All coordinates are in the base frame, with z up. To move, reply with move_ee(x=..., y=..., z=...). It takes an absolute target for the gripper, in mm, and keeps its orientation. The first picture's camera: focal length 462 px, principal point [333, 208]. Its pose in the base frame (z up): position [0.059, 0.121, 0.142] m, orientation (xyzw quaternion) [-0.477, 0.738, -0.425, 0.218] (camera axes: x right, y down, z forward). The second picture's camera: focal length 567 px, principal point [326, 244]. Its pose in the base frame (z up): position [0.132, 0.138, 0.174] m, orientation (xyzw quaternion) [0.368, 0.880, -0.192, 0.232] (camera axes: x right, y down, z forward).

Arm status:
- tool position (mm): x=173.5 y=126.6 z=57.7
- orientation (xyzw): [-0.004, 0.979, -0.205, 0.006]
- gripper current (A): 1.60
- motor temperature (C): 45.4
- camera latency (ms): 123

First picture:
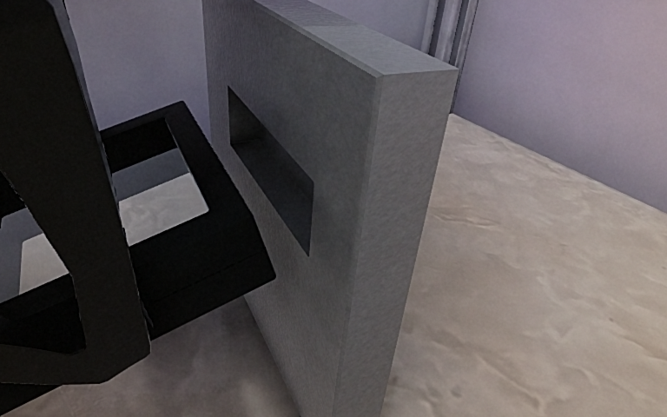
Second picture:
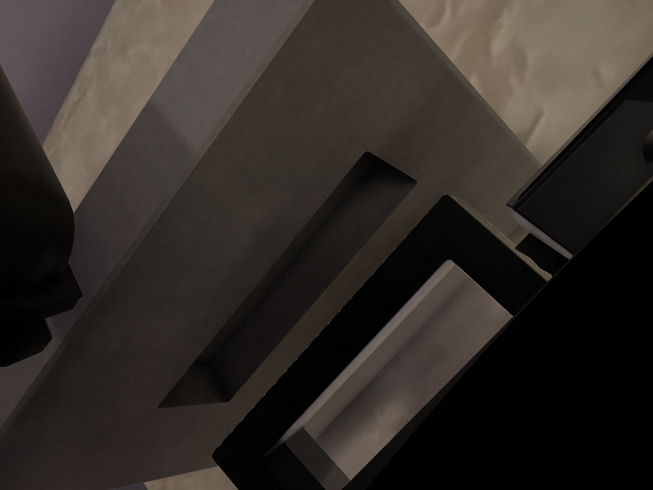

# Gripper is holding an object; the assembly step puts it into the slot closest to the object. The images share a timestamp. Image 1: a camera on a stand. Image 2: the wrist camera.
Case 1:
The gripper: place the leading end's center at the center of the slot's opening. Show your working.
Now at x=173.5 y=126.6 z=57.7
Move by x=4.1 y=-12.9 z=1.4
x: 173.5 + 4.1 = 177.6
y: 126.6 - 12.9 = 113.7
z: 57.7 + 1.4 = 59.1
Answer: move_ee(x=177.6, y=113.7, z=59.1)
